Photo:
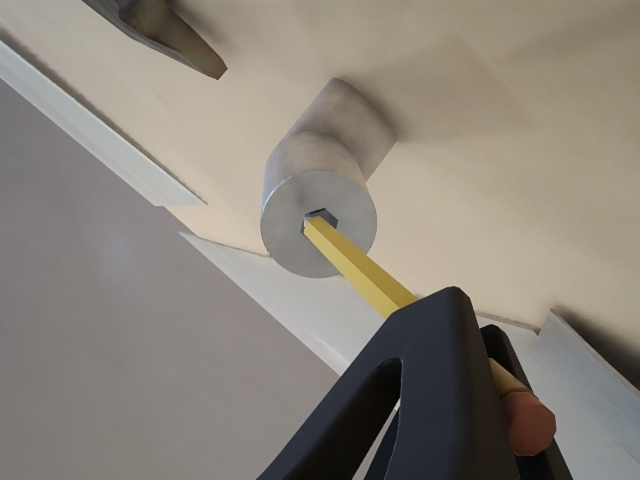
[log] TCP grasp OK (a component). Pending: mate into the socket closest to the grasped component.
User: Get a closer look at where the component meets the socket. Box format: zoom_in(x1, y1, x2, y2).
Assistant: zoom_in(250, 180, 360, 290)
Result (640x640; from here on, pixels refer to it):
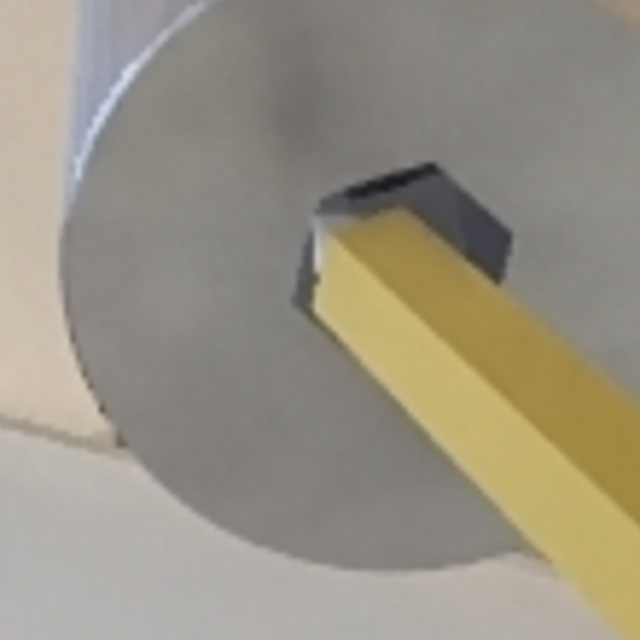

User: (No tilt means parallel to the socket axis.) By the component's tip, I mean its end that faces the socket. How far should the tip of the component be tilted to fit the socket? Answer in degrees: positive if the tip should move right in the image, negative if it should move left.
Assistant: +11°

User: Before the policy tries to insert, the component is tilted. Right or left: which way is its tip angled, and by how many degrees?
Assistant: Left, 11 degrees

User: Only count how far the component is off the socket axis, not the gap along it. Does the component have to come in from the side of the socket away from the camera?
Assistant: No

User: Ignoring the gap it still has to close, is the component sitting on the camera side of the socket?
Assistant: Yes

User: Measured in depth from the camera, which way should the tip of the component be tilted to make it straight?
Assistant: Toward the camera

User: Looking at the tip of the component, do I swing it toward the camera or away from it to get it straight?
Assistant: Toward

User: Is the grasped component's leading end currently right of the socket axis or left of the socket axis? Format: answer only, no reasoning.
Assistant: Left

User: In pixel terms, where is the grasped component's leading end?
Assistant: (320, 220)

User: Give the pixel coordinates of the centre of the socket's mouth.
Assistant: (402, 268)

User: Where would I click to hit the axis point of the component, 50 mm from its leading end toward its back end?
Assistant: (563, 450)

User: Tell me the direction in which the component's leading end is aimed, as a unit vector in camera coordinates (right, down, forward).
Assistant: [-0.22, -0.22, 0.95]

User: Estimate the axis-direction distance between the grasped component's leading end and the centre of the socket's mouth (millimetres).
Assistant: 3 mm

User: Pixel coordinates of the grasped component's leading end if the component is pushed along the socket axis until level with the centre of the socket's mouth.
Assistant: (318, 202)
